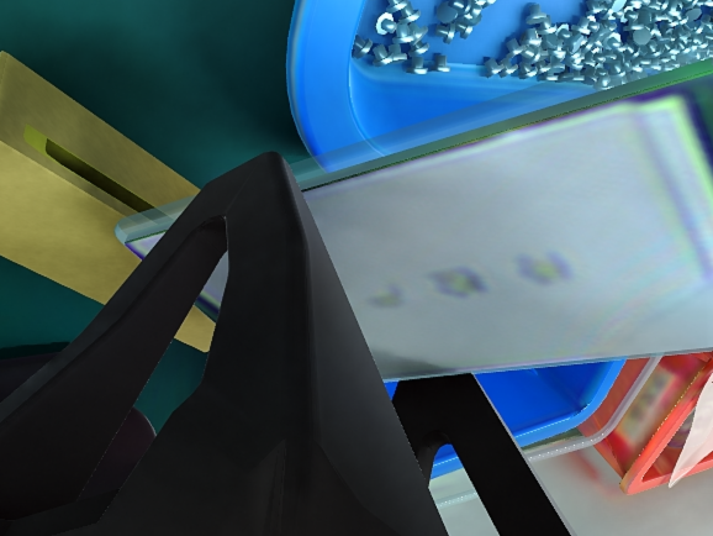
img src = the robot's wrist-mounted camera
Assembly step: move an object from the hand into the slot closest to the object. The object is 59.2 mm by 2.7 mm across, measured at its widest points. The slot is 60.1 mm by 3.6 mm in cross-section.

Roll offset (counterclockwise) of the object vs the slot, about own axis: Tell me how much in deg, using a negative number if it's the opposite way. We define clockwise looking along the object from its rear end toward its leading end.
-14

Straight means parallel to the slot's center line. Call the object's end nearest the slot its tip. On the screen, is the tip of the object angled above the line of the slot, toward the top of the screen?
Yes

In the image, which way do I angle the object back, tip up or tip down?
Tip down

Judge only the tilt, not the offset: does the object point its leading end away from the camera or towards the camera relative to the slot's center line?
away

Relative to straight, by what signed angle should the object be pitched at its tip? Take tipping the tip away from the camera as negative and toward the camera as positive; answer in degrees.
+9°

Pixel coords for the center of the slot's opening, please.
[163, 220]

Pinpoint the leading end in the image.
[212, 316]

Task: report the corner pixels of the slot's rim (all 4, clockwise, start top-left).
[47, 138], [251, 269], [251, 282], [44, 153]

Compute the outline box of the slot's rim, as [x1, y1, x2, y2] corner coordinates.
[44, 138, 251, 282]

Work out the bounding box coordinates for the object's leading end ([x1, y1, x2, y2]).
[107, 223, 295, 392]

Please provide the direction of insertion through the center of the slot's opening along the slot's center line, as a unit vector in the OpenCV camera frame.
[-0.83, 0.33, 0.45]

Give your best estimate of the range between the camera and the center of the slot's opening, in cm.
15.9 cm

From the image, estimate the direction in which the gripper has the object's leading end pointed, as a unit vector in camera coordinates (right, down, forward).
[-0.80, 0.18, 0.58]

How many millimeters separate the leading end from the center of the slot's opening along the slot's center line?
3.8 mm
